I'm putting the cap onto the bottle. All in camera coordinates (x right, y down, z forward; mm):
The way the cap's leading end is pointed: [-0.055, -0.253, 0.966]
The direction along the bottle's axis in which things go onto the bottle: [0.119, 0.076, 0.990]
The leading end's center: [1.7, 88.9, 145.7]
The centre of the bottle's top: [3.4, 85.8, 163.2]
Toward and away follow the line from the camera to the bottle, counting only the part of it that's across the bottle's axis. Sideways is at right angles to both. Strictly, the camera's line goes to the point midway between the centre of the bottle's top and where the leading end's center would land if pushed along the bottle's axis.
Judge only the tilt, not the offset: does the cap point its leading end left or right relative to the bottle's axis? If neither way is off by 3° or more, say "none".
left
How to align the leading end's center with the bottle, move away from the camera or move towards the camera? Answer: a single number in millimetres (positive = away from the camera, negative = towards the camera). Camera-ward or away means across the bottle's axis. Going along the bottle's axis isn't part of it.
-4.3
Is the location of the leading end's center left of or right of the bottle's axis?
right
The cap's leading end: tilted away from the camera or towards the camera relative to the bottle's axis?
towards
